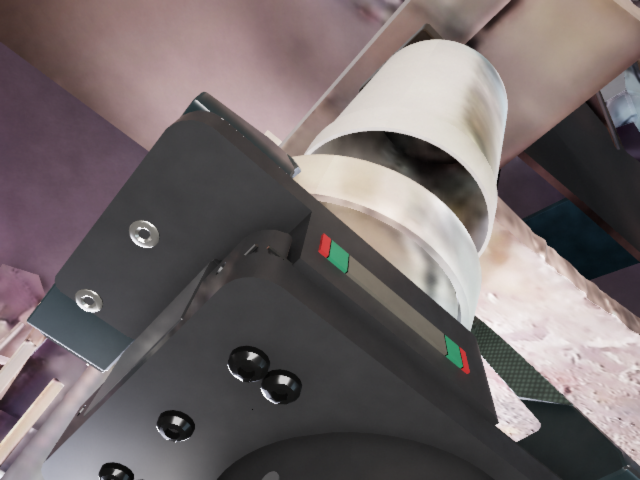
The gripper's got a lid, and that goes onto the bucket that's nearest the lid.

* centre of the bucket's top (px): [382, 216]
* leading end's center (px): [343, 260]
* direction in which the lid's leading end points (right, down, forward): [0.34, -0.69, 0.64]
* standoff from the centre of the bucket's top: 41.7 mm
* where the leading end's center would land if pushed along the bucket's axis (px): [372, 192]

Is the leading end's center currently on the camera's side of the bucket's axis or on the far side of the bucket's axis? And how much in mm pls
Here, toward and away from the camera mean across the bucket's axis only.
camera's side, 11.0 mm

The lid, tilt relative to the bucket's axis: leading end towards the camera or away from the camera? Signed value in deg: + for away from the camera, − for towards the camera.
-1.1
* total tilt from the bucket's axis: 1.1°
